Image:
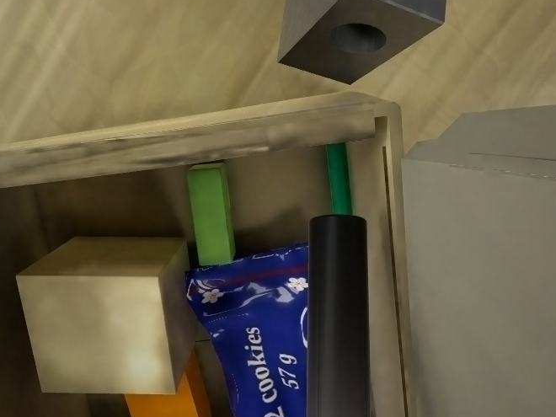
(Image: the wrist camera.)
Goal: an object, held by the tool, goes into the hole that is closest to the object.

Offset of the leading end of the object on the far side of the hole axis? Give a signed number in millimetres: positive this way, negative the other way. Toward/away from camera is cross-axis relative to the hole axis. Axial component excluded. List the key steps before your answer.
Leading end at (337,219), hole at (357,39)
Gap along the axis ≈ 52.2 mm
Pushed straight in, it lands at (358,35)
Its miss has a component of 3.8 px to the near side
Scale that way ≈ 1.86 px/mm
Offset = 3.8 / 1.86 = 2.0 mm
So: -2.0
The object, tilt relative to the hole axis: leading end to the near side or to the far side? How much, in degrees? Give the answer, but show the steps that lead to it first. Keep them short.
Leading end at (337,219)
30 mm back along its center line: (338,341)
If it were straight, that would be at (324,339)
The difference has a component of 1.2 px to the near side
At about 0.53 px/mm, that's 1.2 / 0.53 = 2.3 mm
Its back end leans asin(2.3 / 30) = 4° that way, so its leading end points to the far side
So: Far side, 4°
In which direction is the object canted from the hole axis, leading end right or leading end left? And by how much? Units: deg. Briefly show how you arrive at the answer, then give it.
Leading end at (337,219)
30 mm back along its center line: (338,341)
If it were straight, that would be at (324,339)
The difference has a component of 14.1 px right
At about 4.13 px/mm, that's 14.1 / 4.13 = 3.4 mm
Its back end leans asin(3.4 / 30) = 7° that way, so its leading end points left
So: Left, 7°
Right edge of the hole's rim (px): (386,41)
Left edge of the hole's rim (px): (328,37)
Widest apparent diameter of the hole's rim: 59 px
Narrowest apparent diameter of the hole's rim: 30 px
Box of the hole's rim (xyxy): [328, 23, 386, 53]
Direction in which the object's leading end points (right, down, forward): [0.03, -0.96, 0.26]
